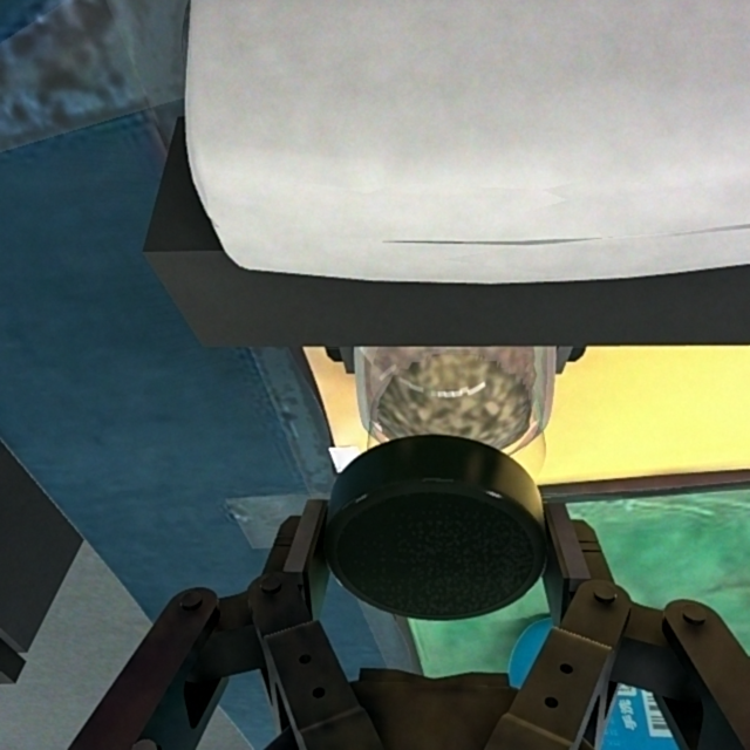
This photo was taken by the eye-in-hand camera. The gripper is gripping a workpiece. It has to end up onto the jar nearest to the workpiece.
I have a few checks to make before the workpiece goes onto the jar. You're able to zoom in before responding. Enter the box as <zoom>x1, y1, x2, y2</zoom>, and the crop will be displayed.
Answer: <zoom>280, 300, 570, 590</zoom>
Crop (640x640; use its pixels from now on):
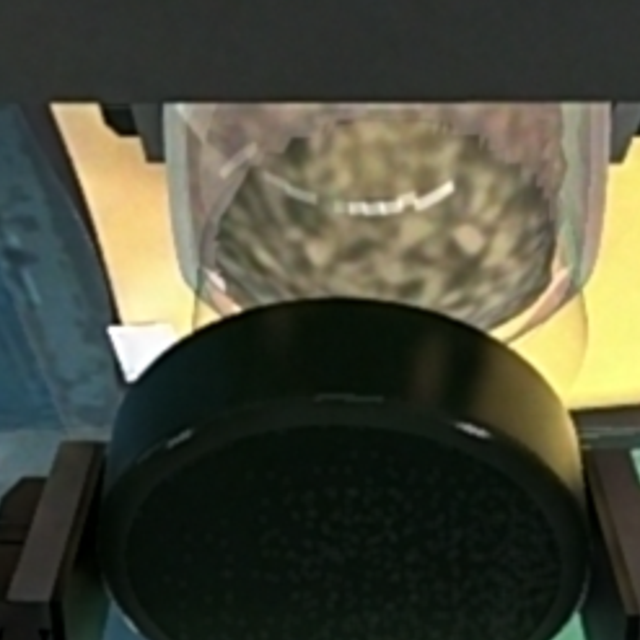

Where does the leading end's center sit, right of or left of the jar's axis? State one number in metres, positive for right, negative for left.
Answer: -0.007

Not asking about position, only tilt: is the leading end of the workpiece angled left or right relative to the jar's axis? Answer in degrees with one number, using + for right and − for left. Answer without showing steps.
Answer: 0

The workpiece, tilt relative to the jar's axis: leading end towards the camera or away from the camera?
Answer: Away

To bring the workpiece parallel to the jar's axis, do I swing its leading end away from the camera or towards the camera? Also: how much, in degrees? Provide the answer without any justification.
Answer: Towards, 3 degrees
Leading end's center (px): (340, 465)
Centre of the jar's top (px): (385, 293)
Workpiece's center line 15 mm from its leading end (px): (340, 553)
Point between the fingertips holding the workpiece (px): (340, 502)
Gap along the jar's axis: 0.034 m
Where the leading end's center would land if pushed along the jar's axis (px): (341, 295)
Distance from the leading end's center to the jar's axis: 0.007 m
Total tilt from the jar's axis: 3 degrees
